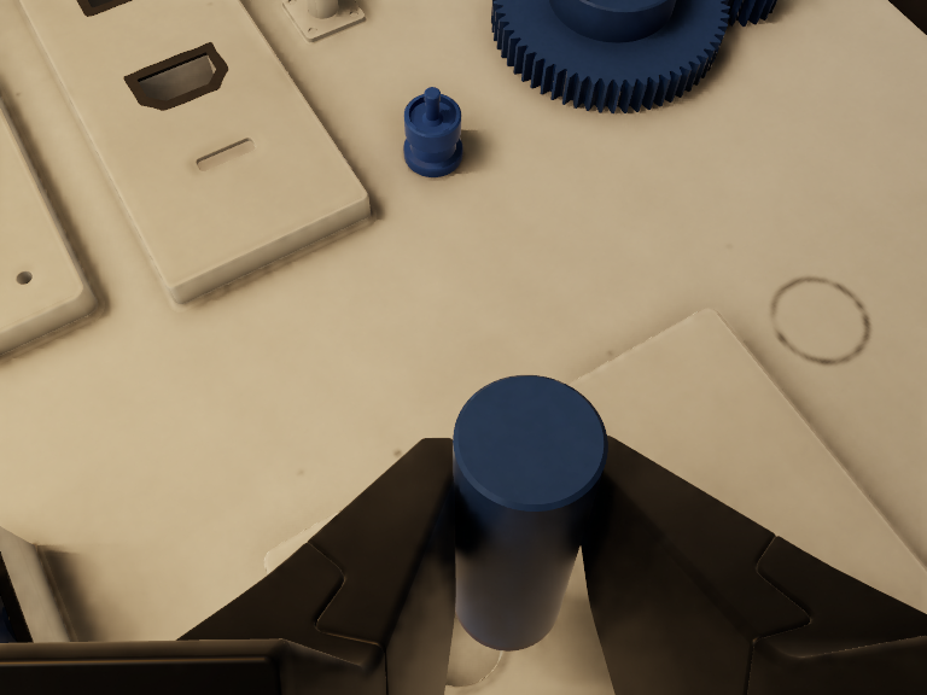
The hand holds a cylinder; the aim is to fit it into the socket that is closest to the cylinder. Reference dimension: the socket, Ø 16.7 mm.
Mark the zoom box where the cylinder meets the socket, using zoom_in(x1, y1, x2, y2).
zoom_in(350, 355, 690, 695)
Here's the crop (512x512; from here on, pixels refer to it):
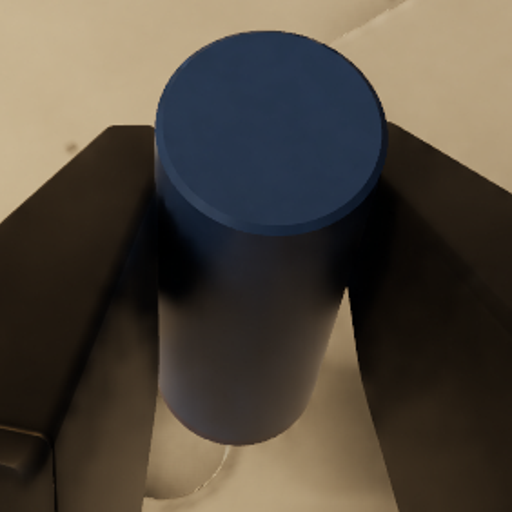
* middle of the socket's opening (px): [161, 422]
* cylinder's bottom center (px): [235, 365]
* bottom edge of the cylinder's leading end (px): [238, 447]
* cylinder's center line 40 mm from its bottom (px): [263, 183]
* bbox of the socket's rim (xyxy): [90, 350, 231, 497]
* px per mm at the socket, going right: 8.5
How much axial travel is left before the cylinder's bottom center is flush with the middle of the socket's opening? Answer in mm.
Hard to tell from nearly end-on: roughly 15 to 32 mm. A look from the side would help.
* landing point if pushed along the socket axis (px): [220, 408]
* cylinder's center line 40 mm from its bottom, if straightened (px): [272, 263]
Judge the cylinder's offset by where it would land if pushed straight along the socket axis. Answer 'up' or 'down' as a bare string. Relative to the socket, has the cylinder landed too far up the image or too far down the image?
up
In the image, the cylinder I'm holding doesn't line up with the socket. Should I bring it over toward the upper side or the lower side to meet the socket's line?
lower
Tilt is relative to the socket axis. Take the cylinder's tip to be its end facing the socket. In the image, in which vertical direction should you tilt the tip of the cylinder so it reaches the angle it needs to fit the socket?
Up
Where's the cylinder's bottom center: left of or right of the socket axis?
right
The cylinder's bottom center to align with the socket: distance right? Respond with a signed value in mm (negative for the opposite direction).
-6.9
